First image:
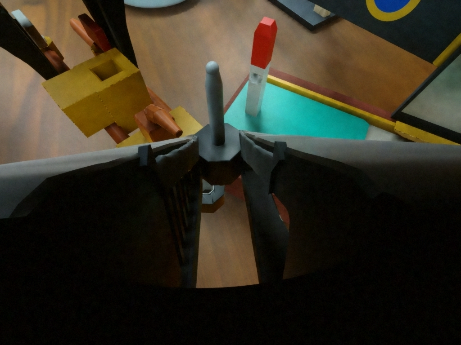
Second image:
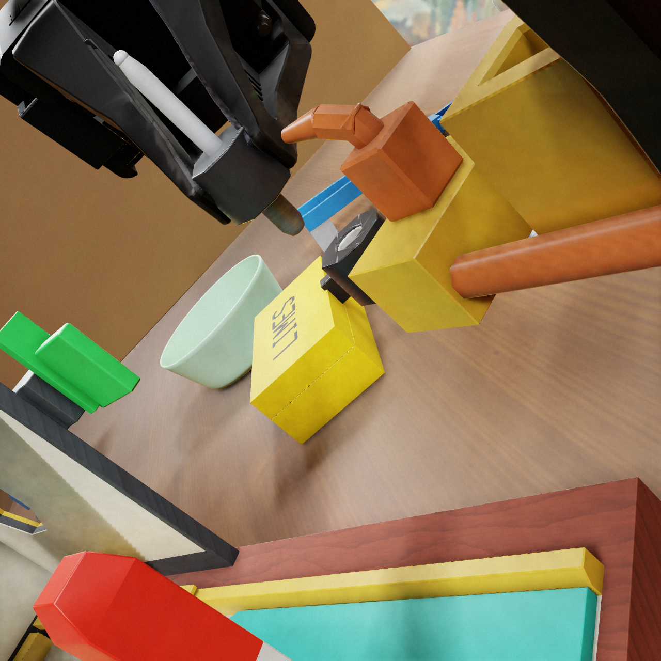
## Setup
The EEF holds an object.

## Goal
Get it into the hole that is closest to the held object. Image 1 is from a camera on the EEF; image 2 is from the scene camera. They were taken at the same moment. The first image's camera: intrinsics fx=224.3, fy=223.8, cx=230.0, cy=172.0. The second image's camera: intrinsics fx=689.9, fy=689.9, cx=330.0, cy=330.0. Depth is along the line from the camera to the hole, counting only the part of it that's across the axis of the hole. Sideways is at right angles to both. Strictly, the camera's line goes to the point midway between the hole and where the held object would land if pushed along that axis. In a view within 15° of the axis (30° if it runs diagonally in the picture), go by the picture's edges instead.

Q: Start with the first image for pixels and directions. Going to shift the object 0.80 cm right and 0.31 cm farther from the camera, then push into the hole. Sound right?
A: No. That move goes the wrong way. Swing the object's tail end 7° closer to the camera, pivoting on its leading end. Shift the object 0.80 cm left and 0.31 cm farther from the camera. Then slide it straight in.
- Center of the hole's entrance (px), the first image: (205, 185)
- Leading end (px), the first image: (221, 181)
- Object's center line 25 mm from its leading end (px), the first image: (219, 149)
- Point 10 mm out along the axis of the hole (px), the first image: (204, 178)
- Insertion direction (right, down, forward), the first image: [-0.02, 0.44, 0.90]
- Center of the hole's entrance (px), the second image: (348, 237)
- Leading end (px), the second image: (298, 229)
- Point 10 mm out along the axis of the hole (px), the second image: (322, 211)
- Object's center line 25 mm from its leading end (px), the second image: (230, 163)
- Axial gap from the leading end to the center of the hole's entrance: 1.02 cm
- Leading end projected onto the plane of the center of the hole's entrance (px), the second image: (325, 255)
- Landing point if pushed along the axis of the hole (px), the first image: (221, 189)
